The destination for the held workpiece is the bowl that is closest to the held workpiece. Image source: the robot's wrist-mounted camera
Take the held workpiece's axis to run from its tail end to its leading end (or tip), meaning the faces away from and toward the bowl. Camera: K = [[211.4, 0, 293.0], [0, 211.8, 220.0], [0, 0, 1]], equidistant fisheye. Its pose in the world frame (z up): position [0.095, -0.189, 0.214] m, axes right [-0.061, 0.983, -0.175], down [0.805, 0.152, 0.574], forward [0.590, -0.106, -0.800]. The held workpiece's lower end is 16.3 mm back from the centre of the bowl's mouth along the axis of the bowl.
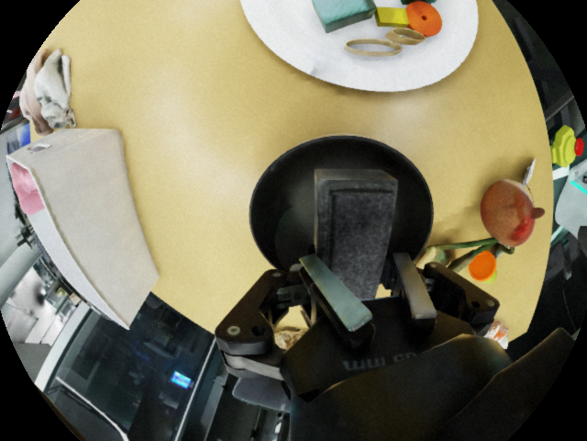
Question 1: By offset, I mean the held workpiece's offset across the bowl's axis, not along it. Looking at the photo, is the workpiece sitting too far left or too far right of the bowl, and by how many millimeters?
Too far right, 2.1 mm
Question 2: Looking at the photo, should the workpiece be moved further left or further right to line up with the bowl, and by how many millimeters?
Further left, 2.1 mm
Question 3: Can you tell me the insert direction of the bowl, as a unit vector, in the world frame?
[0.00, 0.00, -1.00]
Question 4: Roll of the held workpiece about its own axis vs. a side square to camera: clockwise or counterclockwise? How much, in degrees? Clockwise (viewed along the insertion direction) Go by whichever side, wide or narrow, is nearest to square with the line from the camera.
20° clockwise
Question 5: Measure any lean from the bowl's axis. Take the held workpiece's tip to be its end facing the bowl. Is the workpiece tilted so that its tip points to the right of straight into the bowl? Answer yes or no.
no
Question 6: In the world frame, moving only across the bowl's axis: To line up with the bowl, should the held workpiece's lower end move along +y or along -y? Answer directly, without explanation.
-y
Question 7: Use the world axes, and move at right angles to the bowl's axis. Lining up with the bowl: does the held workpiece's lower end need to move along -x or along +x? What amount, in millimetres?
1.3 mm +x
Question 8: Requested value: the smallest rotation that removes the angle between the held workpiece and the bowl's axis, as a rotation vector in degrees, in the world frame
[7, 11, 0]
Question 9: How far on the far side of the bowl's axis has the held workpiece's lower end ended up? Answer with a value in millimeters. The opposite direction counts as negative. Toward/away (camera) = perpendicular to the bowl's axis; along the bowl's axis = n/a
-0.8
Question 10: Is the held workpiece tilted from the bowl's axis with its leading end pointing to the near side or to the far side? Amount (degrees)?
9° to the far side
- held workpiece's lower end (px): (344, 245)
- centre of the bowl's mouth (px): (341, 233)
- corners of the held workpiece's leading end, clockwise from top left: (314, 168), (381, 169), (362, 296), (312, 299)
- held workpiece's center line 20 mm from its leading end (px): (348, 259)
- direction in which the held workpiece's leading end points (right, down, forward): [0.03, -0.43, 0.90]
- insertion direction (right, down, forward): [0.17, -0.57, 0.80]
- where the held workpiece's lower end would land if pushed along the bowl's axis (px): (343, 232)
